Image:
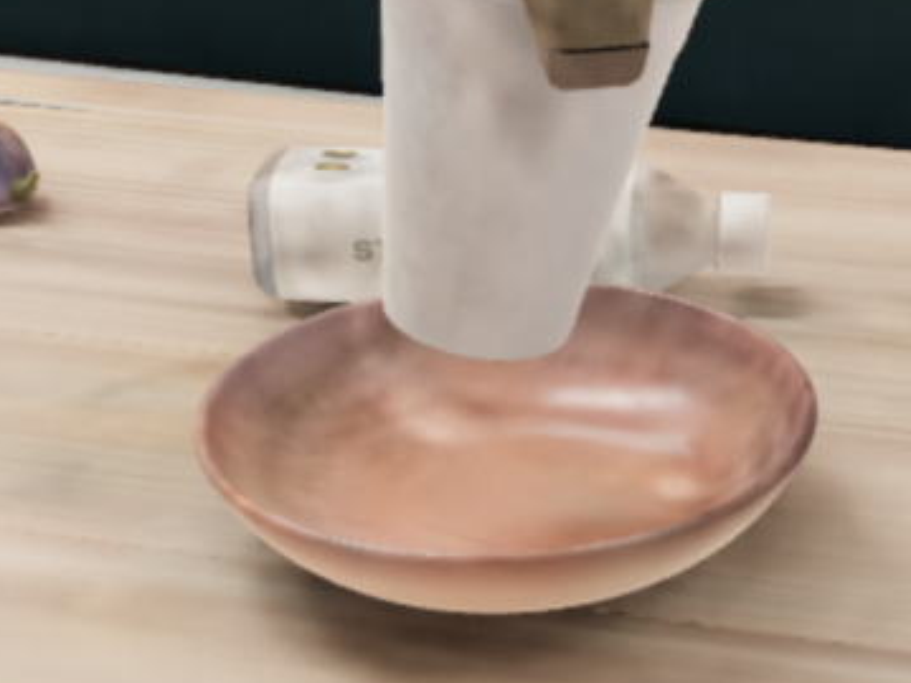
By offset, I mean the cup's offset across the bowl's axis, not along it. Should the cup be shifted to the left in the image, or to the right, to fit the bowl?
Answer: It should be shifted to the right.
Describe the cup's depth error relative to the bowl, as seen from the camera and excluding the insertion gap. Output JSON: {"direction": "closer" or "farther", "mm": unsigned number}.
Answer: {"direction": "closer", "mm": 16.2}
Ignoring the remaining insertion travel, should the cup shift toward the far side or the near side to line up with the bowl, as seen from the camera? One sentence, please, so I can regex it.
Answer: It should shift toward the far side.
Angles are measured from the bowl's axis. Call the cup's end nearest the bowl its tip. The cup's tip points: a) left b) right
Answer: a
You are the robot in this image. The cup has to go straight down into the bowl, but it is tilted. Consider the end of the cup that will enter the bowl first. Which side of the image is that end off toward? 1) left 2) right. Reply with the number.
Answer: 1
